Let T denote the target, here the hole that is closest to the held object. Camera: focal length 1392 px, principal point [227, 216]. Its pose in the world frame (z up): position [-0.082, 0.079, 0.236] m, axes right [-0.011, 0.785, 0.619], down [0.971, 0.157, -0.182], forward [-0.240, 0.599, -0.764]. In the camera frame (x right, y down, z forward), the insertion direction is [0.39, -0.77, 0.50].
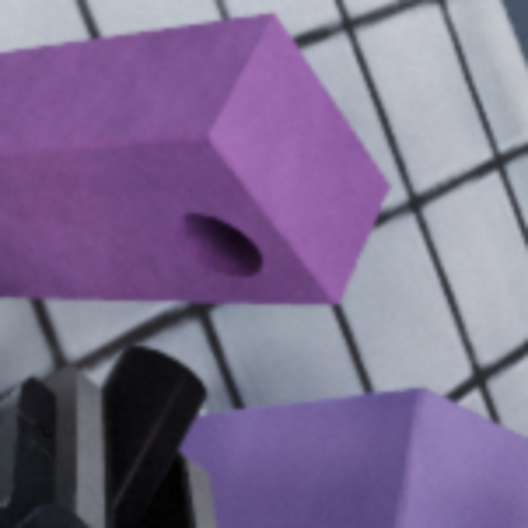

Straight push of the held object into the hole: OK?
No. Shift the held object 1.6 mm to the left and 4.4 mm nearer to the camera. Then guide it straight in.
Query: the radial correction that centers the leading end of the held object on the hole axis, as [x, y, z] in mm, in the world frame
[-1.7, -3.1, 3.1]
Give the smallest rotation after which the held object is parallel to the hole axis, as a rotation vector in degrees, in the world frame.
[-1, -1, 1]
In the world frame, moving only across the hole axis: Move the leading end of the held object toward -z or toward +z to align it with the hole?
+z
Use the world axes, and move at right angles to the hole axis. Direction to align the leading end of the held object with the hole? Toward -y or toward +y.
-y
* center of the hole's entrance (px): [215, 245]
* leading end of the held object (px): [163, 373]
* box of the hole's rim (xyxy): [168, 213, 262, 276]
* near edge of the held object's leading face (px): [172, 355]
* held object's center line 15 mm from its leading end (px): [118, 457]
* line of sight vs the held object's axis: 67°
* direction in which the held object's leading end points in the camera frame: [0.41, -0.77, 0.49]
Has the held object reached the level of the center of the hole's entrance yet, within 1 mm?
no
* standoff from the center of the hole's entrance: 21.3 mm
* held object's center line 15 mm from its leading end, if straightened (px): [120, 458]
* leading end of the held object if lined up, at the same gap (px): [158, 358]
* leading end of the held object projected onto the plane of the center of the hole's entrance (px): [218, 262]
